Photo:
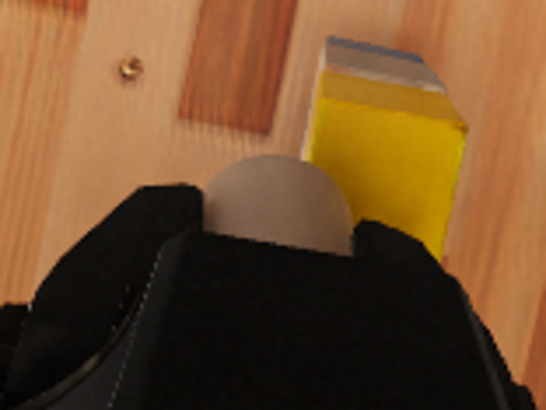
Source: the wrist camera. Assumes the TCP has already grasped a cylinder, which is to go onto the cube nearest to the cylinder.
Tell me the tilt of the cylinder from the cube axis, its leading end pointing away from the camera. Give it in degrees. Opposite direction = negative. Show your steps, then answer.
If it were straight, the cylinder would be seen about 22° from end-on
It's seen about 31° from end-on
Its back end leans 31 - 22 = 9° further from the camera, so its leading end points nearer to the camera
Answer: -9
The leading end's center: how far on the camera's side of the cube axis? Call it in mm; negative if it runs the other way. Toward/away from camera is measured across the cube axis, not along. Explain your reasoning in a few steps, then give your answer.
Leading end at [272, 226], cube at [381, 183]
Gap along the axis ≈ 9.7 mm
Pushed straight on, it lands at [274, 206]
Its miss has a component of 16.8 px further from the camera
Scale that way ≈ 5.04 px/mm
Offset = 16.8 / 5.04 = 3.3 mm
Answer: -3.3
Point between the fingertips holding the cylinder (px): [268, 262]
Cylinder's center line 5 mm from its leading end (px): [271, 241]
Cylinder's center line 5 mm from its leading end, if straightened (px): [271, 236]
